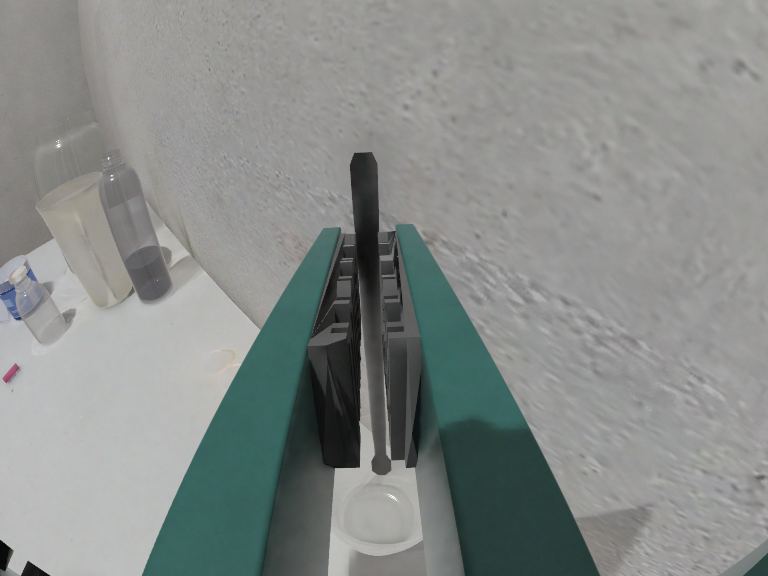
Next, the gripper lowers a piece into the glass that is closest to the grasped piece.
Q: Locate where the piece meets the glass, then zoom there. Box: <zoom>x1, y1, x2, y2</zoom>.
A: <zoom>260, 296, 540, 576</zoom>
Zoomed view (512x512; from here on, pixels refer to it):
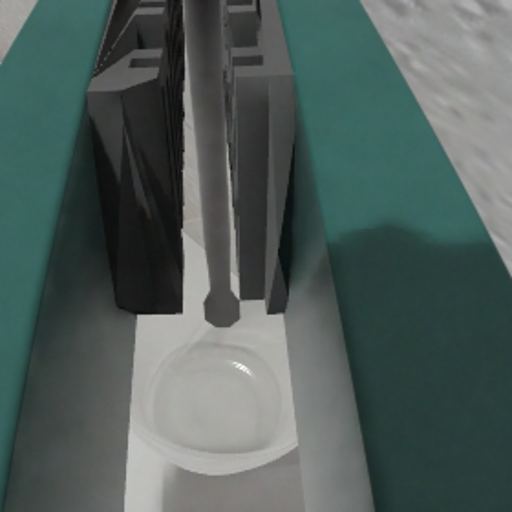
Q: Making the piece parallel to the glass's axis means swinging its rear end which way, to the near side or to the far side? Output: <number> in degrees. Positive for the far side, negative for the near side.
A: -6.9
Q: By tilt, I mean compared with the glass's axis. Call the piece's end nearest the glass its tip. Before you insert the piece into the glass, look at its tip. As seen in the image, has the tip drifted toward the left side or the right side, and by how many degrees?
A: The right side, 3.9 degrees
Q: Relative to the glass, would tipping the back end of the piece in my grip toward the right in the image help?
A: Yes
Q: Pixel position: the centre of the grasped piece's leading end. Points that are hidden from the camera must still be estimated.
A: (223, 326)
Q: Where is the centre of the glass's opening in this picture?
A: (227, 329)
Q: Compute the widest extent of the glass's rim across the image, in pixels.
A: 260 px
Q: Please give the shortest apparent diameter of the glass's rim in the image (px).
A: 232 px
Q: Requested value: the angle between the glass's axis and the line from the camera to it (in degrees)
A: 19.3 deg
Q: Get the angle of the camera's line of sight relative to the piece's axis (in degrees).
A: 26.7 deg
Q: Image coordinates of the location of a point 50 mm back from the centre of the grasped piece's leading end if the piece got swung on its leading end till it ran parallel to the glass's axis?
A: (230, 237)
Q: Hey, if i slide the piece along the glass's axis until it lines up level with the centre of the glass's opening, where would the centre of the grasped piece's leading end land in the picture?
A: (222, 329)
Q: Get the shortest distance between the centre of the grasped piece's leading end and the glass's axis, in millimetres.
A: 1.1 mm
